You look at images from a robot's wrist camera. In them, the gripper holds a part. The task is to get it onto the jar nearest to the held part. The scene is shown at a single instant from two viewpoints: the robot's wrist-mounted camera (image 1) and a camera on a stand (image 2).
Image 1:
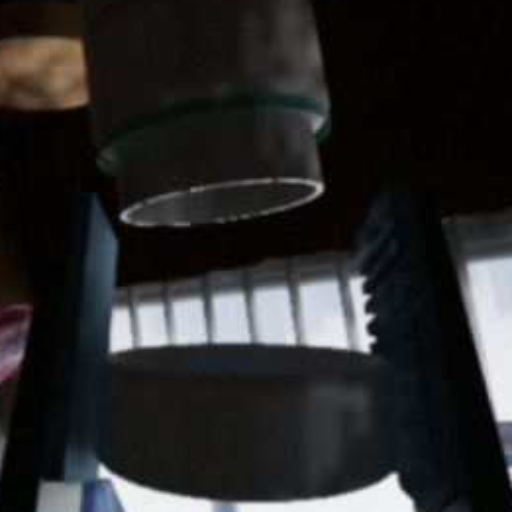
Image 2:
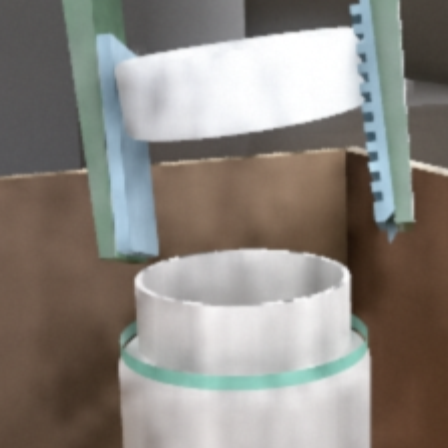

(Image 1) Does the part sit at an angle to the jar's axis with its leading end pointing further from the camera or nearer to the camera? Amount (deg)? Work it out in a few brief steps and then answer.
Leading end at (241, 355)
10 mm back along its center line: (242, 414)
If it were straight, that would be at (250, 414)
The difference has a component of 0.1 px further from the camera
At about 1.26 px/mm, that's 0.1 / 1.26 = 0.1 mm
Its back end leans asin(0.1 / 10) = 1° that way, so its leading end points nearer to the camera
Answer: 1 degree nearer
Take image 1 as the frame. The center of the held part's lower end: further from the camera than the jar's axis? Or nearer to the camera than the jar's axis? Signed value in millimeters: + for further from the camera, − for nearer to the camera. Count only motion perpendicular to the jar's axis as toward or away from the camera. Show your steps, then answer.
Image 1: leading end at (241, 355), jar at (221, 206)
Image 2: leading end at (247, 119), jar at (243, 275)
Let g be the gap along the axis, d the offset away from image 1's camera, and s the offset to the right in image 1
s ≈ -0.2 mm
In image 1 it looks 26.2 mm out along the axis: 0.98 g + 0.17 d = 26.2
In image 2 it looks 32.8 mm out along the axis: 0.96 g - 0.26 d - 0.03 s = 32.8
Solving: g = 29.6 mm, d = -16.7 mm
Answer: -16.7
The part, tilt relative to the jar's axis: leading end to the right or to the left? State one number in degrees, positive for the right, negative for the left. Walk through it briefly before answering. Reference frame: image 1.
Leading end at (241, 355)
10 mm back along its center line: (242, 414)
If it were straight, that would be at (250, 414)
The difference has a component of 7.6 px to the left
At about 5.83 px/mm, that's 7.6 / 5.83 = 1.3 mm
Its back end leans asin(1.3 / 10) = 7° that way, so its leading end points to the right
Answer: 7
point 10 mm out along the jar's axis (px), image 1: (227, 252)
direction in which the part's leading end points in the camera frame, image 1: [0.00, -0.99, 0.13]
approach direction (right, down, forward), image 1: [-0.13, -0.98, 0.15]
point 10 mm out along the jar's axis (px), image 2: (241, 226)
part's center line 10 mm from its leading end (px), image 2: (240, 71)
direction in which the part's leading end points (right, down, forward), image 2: [0.14, 0.97, 0.22]
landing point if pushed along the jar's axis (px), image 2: (251, 254)
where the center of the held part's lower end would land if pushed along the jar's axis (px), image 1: (218, 190)
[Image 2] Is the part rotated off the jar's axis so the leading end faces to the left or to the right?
right
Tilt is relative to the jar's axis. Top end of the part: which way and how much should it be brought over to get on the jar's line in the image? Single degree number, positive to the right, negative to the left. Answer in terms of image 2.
7°
